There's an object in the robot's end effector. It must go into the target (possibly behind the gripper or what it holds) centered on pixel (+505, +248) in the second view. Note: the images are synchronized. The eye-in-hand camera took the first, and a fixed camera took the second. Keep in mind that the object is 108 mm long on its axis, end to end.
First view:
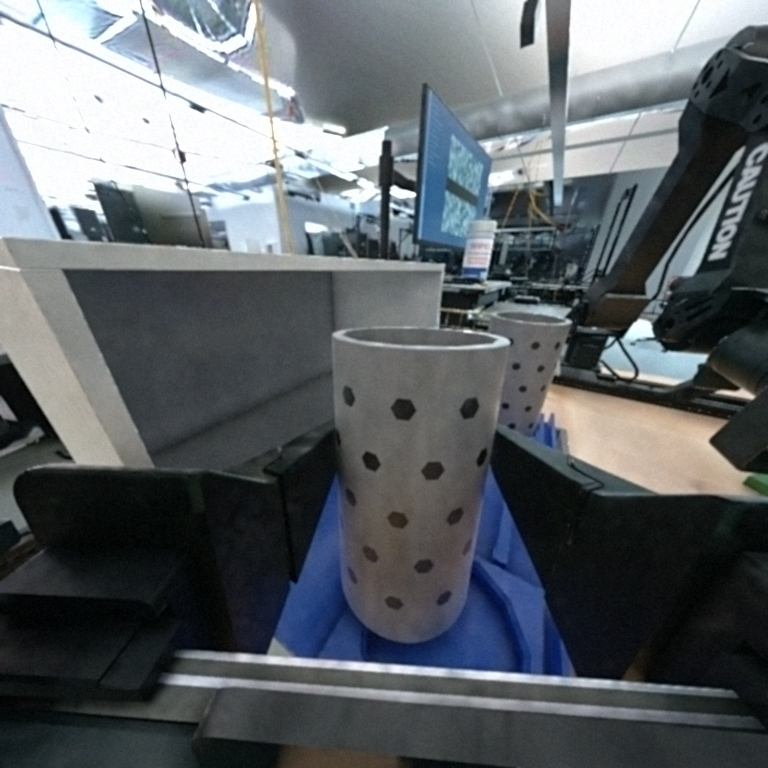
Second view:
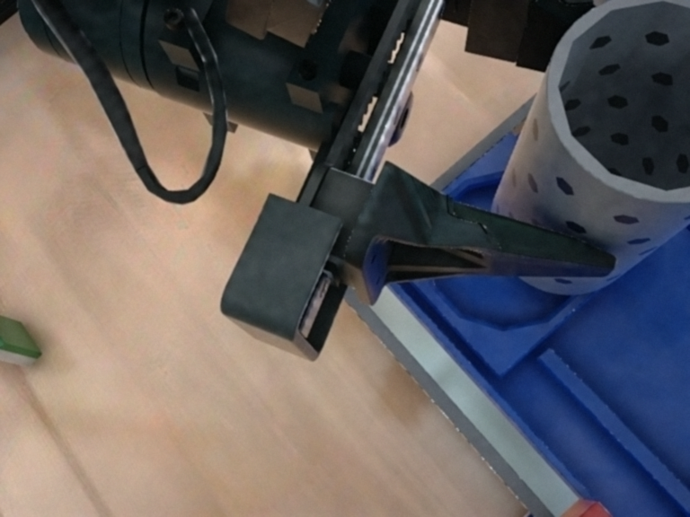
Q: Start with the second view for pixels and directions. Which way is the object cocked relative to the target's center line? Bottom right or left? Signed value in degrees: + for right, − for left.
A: -8
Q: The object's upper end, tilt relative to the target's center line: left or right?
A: Right
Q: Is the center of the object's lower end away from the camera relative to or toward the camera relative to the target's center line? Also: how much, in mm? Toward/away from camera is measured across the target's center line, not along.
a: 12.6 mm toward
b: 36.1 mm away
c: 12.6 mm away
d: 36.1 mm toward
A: c
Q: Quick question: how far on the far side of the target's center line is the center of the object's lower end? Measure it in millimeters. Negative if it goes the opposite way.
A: 12.6
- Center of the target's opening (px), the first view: [441, 623]
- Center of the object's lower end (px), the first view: [403, 565]
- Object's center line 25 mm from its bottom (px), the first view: [405, 523]
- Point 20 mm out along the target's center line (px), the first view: [447, 597]
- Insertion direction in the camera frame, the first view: [-0.03, 0.91, 0.42]
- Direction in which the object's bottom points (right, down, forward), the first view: [-0.02, 0.95, 0.30]
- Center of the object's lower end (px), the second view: [564, 222]
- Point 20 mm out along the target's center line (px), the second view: [506, 232]
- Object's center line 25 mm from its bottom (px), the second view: [580, 201]
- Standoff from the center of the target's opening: 5.6 mm
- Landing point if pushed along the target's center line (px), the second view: [563, 227]
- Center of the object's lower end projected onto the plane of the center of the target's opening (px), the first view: [402, 572]
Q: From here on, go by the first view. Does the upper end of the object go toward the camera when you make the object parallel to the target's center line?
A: Yes
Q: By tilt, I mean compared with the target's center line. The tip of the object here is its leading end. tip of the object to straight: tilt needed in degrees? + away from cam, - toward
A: +7°
